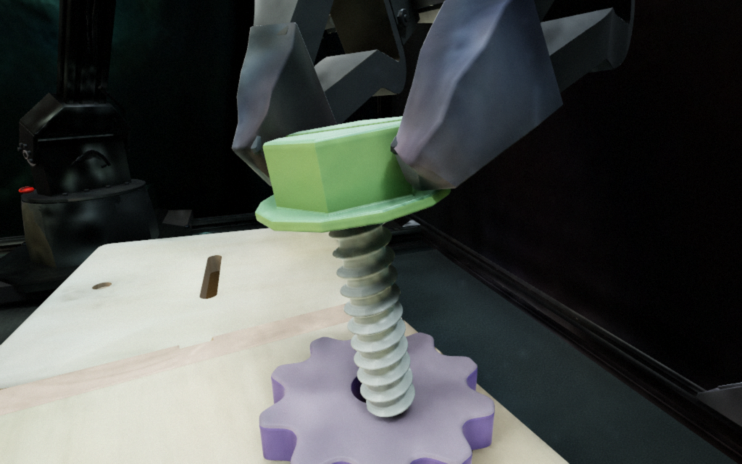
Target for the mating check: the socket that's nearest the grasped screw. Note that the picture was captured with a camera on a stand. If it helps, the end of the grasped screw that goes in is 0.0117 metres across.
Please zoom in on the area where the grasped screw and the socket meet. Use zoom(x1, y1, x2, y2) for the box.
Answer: zoom(260, 104, 620, 464)
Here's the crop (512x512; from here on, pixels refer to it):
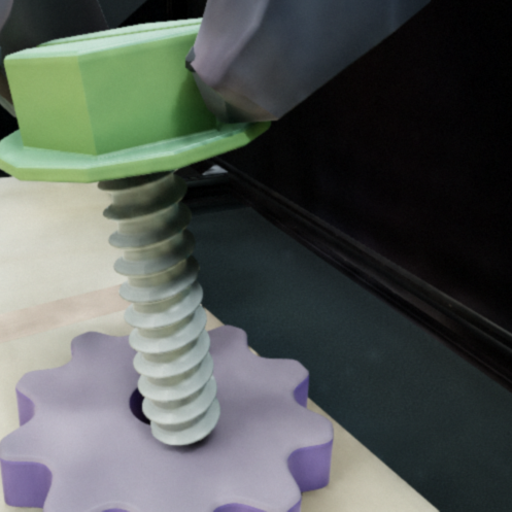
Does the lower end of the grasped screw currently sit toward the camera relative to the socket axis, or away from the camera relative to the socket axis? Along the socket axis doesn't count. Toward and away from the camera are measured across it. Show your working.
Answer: Bottom at [185, 423], socket at [166, 400]
Gap along the axis ≈ 1.3 mm
Pushed straight in, it lands at [185, 430]
Its miss has a component of 29.2 px toward the camera
Scale that way ≈ 4.31 px/mm
Offset = 29.2 / 4.31 = 6.8 mm
Answer: toward
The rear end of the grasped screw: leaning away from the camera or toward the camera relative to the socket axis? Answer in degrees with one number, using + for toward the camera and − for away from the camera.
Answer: 1
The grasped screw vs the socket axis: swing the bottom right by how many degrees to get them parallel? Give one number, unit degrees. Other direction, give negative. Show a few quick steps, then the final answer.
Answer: Bottom at [185, 423]
50 mm back along its center line: [130, 103]
If it were straight, that would be at [184, 98]
The difference has a component of 53.8 px left
At about 7.92 px/mm, that's 53.8 / 7.92 = 6.8 mm
Its rear end leans asin(6.8 / 50) = 8° that way, so its bottom points right
Answer: -8
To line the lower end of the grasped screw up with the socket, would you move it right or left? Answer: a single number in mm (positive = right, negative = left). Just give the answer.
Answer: -3.1
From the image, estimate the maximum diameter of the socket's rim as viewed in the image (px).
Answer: 73 px
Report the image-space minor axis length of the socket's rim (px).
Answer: 48 px
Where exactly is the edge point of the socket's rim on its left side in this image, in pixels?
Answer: [129, 401]
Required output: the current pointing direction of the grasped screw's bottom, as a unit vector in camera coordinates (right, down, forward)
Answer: [0.16, 0.93, 0.32]
